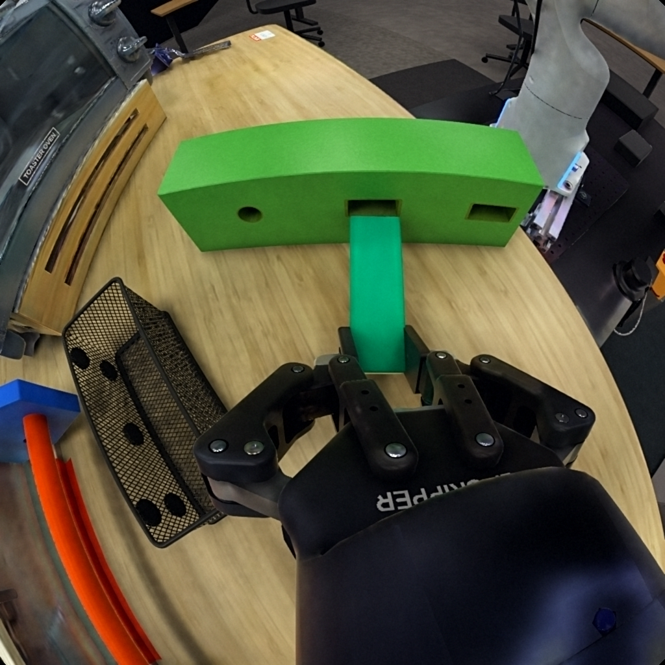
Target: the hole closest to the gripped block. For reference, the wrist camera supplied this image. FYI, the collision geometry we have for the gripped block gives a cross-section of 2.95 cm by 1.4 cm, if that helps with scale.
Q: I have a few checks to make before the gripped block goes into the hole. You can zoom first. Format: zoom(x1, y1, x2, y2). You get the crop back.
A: zoom(190, 90, 480, 380)
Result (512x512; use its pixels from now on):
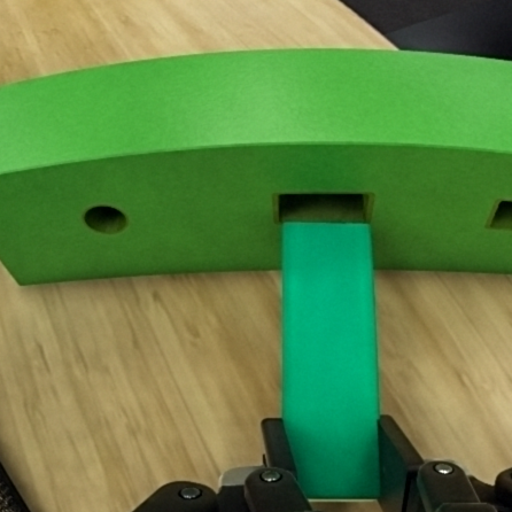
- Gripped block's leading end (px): (325, 231)
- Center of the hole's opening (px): (323, 208)
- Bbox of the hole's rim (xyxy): [277, 193, 369, 223]
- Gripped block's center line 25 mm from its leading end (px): (327, 297)
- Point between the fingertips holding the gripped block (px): (325, 444)
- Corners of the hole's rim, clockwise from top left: (277, 194), (369, 193), (365, 222), (279, 223)
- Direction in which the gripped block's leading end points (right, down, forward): [0.02, -0.98, 0.18]
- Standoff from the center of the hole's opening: 9.1 mm
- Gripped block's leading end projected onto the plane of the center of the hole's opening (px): (323, 211)
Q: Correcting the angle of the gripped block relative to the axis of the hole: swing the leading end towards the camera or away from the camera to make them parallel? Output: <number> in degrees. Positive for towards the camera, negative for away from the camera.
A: -7
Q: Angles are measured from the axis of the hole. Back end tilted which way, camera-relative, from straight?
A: Away from the camera.
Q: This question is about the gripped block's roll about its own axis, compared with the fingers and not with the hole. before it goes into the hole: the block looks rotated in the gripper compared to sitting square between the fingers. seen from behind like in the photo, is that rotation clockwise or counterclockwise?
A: counterclockwise
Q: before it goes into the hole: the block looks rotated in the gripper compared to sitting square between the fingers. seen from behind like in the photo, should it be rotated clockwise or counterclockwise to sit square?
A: clockwise
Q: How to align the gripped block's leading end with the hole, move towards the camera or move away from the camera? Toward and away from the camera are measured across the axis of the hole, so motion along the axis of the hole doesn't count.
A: Towards
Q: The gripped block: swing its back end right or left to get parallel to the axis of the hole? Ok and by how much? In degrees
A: 1° right
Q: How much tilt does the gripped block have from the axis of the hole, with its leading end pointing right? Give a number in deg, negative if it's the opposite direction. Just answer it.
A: 1
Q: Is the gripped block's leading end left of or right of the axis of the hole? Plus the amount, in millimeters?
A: 0.2 mm right
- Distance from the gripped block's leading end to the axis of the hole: 1.9 mm
